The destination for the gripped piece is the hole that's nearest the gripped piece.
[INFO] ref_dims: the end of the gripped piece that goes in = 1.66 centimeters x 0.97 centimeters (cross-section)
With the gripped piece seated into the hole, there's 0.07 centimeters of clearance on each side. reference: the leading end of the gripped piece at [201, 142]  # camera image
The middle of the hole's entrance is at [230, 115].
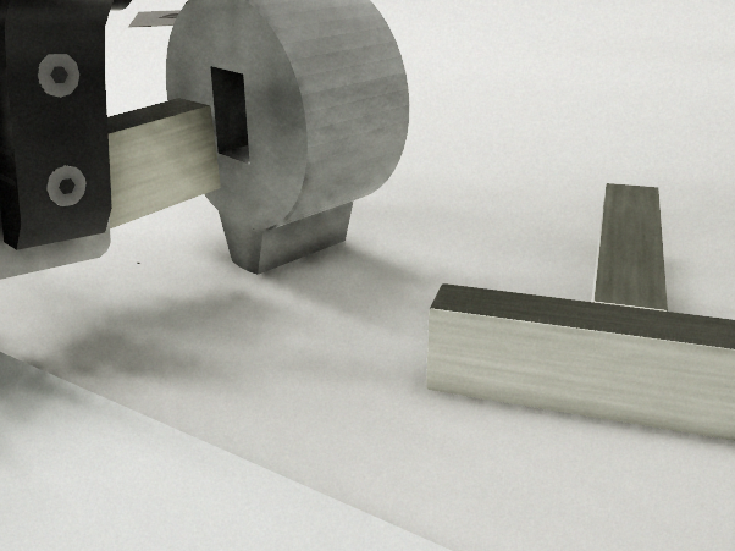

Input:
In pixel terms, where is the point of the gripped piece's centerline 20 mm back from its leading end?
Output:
[113, 170]
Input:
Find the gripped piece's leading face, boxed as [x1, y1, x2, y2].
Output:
[180, 97, 221, 187]
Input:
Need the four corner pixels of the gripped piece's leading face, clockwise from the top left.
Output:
[180, 97], [211, 104], [221, 187], [191, 177]
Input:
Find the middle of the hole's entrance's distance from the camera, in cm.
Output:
16.0 cm
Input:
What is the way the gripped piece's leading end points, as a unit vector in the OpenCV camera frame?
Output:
[0.68, -0.38, 0.63]
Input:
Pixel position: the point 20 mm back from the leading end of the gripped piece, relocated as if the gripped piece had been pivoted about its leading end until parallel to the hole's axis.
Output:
[108, 165]
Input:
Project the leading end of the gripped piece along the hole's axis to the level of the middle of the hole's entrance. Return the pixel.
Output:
[231, 135]
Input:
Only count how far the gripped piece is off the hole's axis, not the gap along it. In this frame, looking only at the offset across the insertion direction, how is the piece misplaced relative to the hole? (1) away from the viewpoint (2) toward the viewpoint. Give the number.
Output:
1
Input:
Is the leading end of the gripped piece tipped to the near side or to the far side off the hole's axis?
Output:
far side
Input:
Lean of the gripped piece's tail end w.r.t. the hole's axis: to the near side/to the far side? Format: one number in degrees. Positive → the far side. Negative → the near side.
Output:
-3
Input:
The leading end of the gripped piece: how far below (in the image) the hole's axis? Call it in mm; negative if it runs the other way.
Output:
3.9
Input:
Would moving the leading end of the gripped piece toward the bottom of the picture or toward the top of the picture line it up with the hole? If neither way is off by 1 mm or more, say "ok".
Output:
up
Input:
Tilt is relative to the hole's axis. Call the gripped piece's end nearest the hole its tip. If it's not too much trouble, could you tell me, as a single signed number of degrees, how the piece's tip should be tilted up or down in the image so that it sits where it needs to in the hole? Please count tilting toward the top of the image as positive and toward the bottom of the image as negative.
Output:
-3°
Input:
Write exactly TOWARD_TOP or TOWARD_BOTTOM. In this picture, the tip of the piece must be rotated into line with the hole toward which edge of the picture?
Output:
TOWARD_BOTTOM
